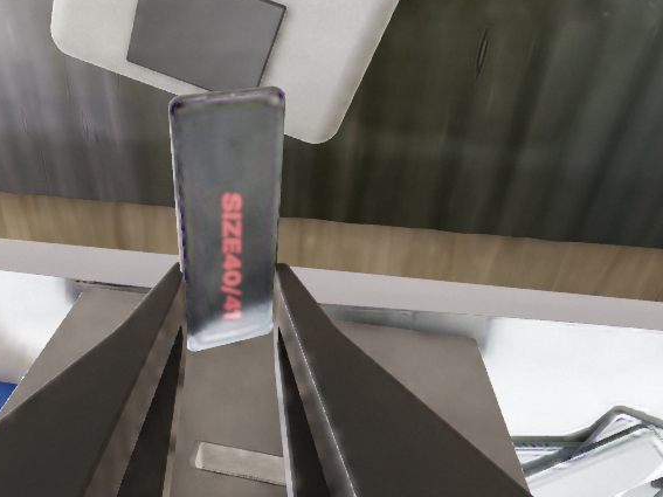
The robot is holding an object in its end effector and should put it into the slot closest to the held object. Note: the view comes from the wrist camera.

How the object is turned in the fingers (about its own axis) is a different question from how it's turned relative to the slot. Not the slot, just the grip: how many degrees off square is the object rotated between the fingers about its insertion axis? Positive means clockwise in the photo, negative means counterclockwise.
-17°
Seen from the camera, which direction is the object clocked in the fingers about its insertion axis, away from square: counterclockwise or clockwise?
counterclockwise
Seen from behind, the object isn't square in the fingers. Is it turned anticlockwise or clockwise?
anticlockwise
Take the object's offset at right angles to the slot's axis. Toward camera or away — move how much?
12.0 mm toward the camera.
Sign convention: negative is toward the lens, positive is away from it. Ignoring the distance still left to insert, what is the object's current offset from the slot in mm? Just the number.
12.0
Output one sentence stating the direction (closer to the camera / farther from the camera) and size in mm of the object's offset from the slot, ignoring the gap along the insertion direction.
The object is 12.0 mm farther from the camera.
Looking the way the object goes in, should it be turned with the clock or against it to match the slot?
With it
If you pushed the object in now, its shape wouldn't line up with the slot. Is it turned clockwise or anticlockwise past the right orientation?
It's turned anticlockwise past it.
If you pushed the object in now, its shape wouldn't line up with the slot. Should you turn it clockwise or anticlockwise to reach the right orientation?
Turn it clockwise.
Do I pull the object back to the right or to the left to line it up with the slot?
right
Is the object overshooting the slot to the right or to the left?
left
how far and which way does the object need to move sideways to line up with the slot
4.4 mm right
